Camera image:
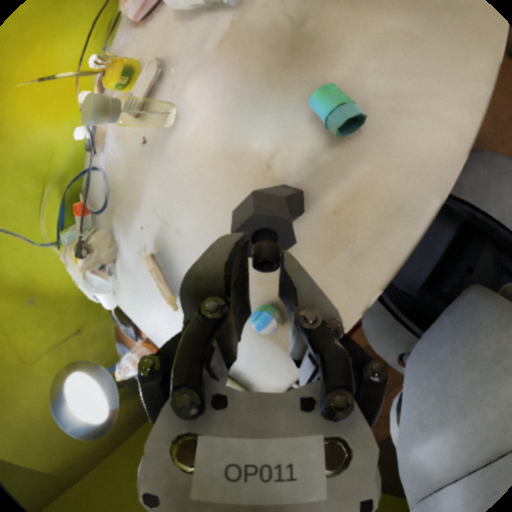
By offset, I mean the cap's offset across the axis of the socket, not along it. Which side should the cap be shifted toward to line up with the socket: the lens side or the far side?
the far side
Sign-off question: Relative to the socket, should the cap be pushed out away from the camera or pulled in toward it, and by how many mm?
Out away from the camera, 5.0 mm
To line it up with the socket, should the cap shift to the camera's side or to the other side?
the other side
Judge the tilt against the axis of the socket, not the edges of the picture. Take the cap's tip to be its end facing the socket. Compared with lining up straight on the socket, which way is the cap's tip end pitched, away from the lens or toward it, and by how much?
Toward the lens, 7°
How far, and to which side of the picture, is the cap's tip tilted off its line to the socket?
5° to the right
